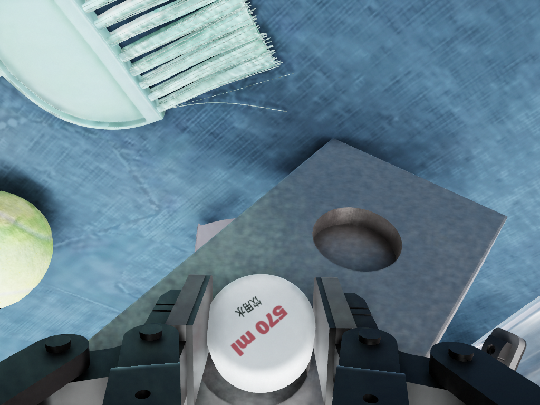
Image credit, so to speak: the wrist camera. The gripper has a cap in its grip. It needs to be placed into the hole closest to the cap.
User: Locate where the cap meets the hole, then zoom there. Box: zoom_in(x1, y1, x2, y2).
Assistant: zoom_in(150, 195, 360, 405)
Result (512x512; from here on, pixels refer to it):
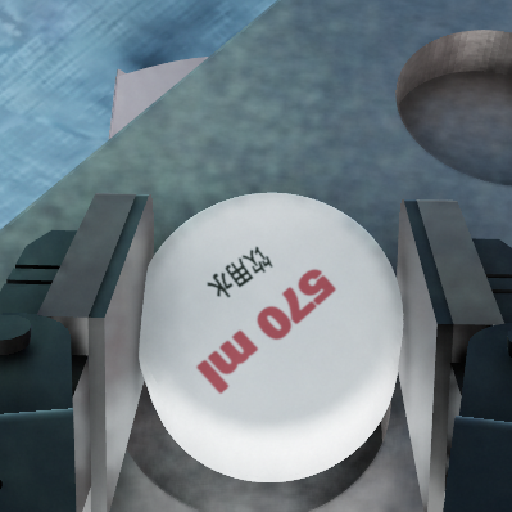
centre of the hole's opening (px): (253, 388)
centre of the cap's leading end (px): (272, 359)
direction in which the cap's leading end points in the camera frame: [0.03, 0.58, 0.81]
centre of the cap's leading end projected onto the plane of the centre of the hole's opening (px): (270, 383)
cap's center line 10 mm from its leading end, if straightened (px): (277, 314)
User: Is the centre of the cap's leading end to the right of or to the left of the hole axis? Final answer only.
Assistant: right
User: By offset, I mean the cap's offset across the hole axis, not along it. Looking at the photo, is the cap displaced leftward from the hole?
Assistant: No
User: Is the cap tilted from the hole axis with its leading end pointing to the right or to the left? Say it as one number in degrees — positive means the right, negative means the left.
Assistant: 4.6
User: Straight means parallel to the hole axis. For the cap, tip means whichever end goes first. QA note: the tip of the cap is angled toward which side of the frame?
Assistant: Right
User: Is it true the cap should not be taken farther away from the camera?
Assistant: Yes
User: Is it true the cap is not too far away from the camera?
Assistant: No
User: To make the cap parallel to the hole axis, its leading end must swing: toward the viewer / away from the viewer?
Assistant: toward
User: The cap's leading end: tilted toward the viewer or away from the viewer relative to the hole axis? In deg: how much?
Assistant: 13.2 deg away
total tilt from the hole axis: 13.9 deg
